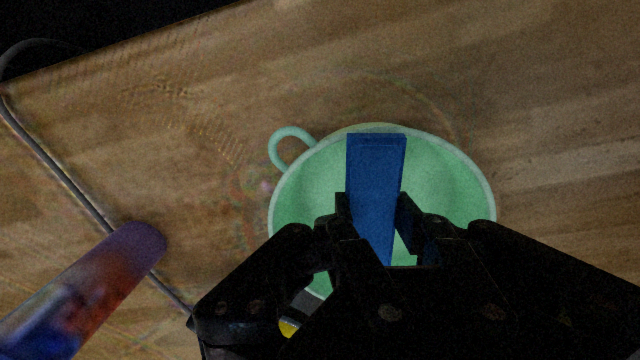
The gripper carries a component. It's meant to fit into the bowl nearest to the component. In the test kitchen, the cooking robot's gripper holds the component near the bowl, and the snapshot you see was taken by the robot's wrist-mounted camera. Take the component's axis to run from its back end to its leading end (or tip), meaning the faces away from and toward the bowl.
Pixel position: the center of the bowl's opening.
x=376, y=236
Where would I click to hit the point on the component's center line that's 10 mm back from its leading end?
x=370, y=214
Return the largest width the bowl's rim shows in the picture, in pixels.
217
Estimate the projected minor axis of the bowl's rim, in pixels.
175
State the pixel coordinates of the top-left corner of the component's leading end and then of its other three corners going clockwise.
x=346, y=132, x=403, y=132, x=388, y=263, x=343, y=261
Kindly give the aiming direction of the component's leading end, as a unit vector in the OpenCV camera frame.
[0.09, -0.44, 0.89]
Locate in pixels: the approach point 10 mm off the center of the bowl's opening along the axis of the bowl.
x=378, y=246
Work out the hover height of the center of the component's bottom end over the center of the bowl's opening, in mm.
4
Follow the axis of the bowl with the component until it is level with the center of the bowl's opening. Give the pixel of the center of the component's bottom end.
x=369, y=202
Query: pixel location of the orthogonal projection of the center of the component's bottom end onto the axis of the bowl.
x=377, y=240
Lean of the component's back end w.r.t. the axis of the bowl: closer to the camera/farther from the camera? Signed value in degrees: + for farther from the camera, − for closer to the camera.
-0.1
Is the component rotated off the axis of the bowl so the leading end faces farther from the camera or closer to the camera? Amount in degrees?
0.1° farther
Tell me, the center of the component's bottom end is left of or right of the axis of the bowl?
Left
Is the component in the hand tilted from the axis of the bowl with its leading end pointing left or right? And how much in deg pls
0.1° right
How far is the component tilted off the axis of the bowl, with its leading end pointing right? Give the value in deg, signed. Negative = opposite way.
0.1
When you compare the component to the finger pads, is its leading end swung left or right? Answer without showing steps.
Right
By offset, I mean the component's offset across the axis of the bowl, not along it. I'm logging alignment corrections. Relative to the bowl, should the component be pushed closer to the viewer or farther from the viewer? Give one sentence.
It should be pushed farther from the viewer.
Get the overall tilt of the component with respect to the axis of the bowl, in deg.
0.2
